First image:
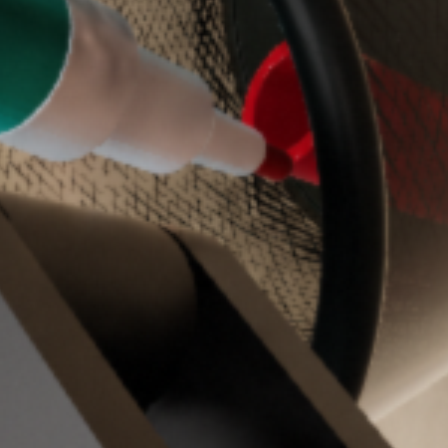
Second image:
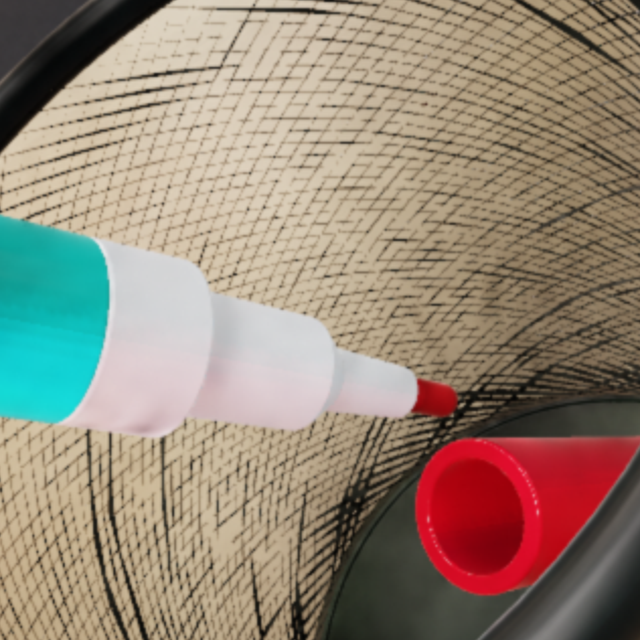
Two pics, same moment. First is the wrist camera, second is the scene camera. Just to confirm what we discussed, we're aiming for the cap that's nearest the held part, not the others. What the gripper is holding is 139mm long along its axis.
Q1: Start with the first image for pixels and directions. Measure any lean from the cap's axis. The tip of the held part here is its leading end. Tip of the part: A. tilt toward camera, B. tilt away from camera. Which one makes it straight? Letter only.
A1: A
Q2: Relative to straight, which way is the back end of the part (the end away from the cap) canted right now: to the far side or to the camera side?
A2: Camera side
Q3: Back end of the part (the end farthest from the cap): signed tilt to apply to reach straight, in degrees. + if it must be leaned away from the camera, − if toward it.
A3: 11°
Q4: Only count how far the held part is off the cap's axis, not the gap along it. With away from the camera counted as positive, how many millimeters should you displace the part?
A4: 10 mm
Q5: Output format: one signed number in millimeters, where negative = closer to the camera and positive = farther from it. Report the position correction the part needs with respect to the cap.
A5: 10
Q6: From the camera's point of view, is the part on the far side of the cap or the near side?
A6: The near side
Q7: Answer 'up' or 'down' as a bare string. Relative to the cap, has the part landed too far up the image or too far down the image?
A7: down
